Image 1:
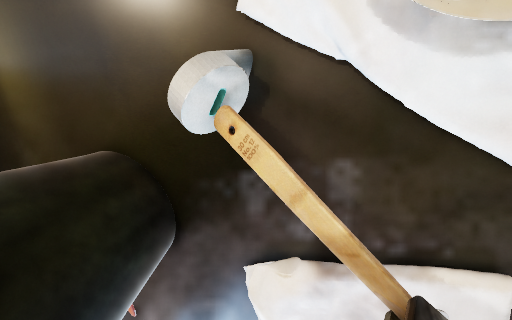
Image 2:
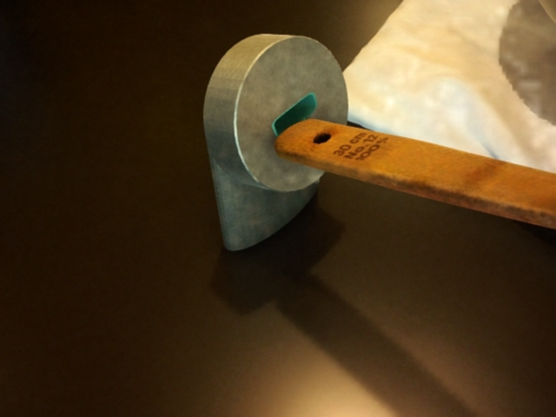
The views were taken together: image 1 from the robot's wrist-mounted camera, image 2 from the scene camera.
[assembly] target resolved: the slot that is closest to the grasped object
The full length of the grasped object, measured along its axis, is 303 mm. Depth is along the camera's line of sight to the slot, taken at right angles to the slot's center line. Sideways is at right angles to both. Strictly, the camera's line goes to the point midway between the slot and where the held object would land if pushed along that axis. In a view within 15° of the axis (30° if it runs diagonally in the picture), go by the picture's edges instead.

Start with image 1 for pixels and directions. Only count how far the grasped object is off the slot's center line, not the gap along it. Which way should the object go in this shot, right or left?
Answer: It should go right.
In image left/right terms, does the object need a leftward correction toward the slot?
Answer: No
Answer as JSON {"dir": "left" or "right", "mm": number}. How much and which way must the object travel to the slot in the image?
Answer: {"dir": "right", "mm": 5.3}
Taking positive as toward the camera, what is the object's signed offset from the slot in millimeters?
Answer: -7.9 mm
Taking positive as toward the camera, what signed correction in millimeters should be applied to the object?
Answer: +7.9 mm
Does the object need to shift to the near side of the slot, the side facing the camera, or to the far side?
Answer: near
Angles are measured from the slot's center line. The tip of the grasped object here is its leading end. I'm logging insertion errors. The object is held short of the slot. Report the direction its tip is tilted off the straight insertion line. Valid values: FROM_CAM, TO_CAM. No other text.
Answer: TO_CAM
